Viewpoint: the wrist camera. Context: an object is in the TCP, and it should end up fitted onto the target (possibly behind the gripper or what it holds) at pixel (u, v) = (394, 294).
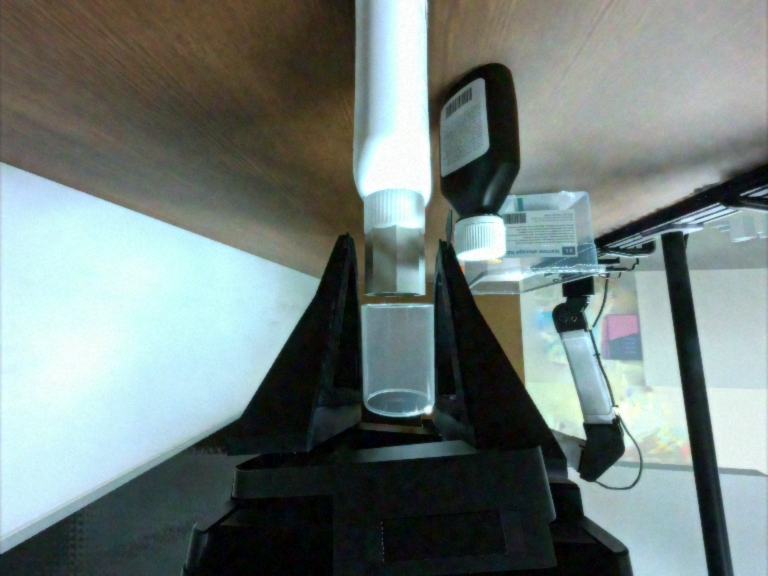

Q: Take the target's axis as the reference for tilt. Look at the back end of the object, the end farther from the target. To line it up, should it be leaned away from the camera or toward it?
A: Toward it
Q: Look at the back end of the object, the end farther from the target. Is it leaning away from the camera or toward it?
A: Away
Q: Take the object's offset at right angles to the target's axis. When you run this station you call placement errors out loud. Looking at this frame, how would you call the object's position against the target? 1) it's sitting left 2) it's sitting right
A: 2
